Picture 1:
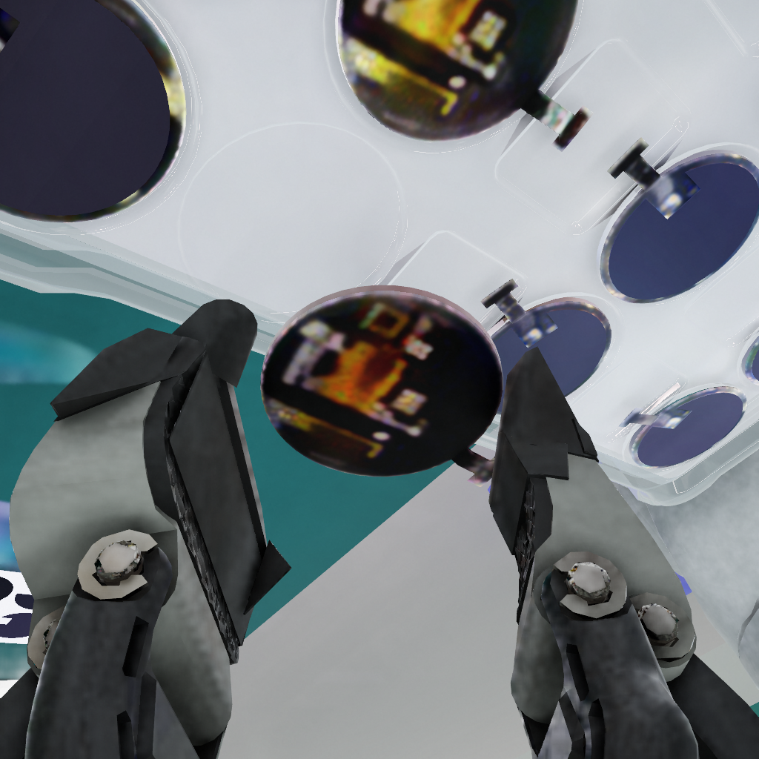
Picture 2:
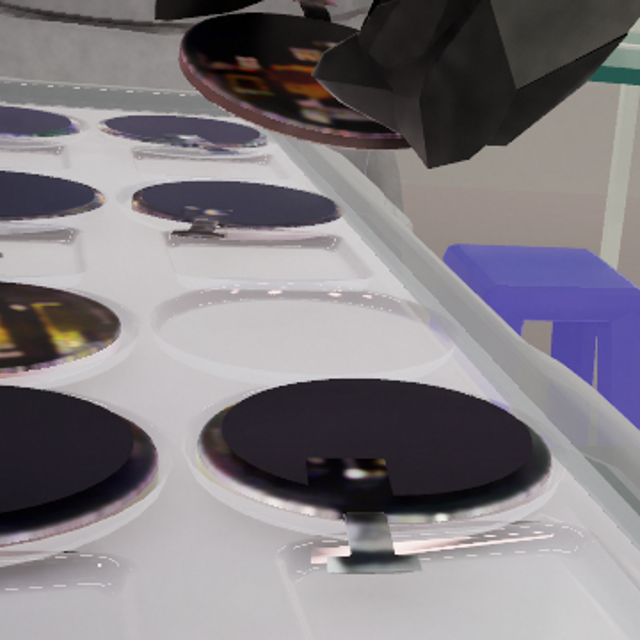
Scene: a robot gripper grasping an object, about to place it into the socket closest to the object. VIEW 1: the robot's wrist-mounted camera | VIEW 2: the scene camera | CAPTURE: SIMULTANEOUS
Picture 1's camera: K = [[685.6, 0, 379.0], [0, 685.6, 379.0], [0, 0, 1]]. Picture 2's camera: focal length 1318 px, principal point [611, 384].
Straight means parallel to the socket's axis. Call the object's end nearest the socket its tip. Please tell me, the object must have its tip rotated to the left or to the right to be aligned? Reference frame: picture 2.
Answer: To the right.

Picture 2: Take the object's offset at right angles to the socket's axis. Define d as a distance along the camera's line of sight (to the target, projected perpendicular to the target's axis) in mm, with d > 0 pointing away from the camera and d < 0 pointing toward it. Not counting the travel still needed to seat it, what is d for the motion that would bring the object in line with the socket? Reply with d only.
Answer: -13.8

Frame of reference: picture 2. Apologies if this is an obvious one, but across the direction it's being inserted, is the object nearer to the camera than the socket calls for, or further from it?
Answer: further

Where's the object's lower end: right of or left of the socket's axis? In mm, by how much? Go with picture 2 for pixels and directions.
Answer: 0.4 mm right

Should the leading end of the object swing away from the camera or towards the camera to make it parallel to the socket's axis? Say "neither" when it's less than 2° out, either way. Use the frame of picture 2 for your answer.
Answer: towards

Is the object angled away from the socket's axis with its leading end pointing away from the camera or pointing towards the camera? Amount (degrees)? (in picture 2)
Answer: 15.4° away
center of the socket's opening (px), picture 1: [297, 234]
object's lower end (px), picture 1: [381, 385]
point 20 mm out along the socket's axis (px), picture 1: [317, 293]
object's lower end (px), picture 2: [322, 87]
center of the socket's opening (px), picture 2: [307, 323]
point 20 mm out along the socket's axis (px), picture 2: [313, 204]
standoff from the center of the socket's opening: 36.9 mm
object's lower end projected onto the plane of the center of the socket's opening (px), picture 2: [311, 300]
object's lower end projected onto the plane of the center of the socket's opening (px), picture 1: [337, 269]
